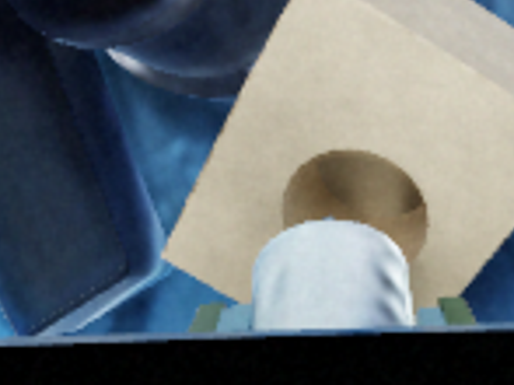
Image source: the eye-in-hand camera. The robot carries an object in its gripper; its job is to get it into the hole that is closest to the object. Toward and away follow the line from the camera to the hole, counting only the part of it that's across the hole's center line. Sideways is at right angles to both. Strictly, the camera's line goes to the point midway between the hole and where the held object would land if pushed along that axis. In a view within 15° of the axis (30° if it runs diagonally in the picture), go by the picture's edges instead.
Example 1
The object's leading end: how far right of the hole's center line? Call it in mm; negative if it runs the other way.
-3.8
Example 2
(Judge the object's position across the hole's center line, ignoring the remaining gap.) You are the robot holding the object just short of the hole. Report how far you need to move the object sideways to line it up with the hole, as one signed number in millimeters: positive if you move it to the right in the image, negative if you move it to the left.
+3.8 mm
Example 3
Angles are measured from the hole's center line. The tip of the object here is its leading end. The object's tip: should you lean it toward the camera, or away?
away
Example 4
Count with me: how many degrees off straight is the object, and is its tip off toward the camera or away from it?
6 degrees, toward the camera.
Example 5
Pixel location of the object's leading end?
(328, 219)
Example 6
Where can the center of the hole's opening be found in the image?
(353, 218)
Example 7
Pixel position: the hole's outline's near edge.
(382, 156)
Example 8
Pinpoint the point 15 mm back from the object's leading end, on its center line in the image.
(330, 283)
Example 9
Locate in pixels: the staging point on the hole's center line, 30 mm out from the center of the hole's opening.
(310, 322)
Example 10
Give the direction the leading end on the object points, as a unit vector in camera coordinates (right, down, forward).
[-0.07, -0.74, 0.67]
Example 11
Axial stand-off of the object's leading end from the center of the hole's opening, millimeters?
1.5 mm
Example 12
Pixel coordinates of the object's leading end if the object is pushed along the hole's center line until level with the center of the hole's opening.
(330, 215)
